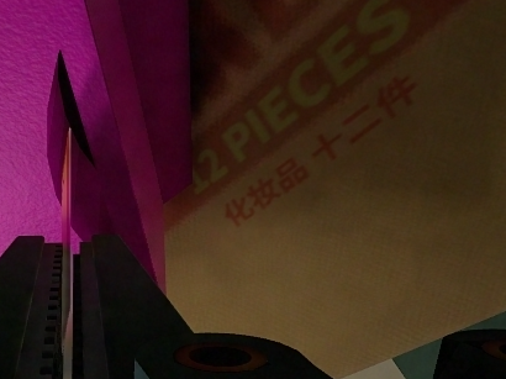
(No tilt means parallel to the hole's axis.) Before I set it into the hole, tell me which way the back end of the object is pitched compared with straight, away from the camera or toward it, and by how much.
Toward the camera by 4°
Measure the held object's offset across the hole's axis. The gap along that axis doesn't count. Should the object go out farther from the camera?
No
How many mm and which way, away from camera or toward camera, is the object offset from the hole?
9 mm away from the camera.
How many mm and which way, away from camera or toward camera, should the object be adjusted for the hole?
9 mm toward the camera.
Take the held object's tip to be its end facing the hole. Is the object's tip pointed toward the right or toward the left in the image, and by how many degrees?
Toward the left, 3°
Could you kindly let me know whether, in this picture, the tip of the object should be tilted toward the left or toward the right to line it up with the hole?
The tip should be tilted toward the right.
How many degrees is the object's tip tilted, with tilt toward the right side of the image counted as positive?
-3°
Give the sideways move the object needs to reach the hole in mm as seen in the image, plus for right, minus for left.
-3 mm
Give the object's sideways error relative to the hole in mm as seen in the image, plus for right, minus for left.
+3 mm
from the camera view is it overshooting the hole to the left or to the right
to the right
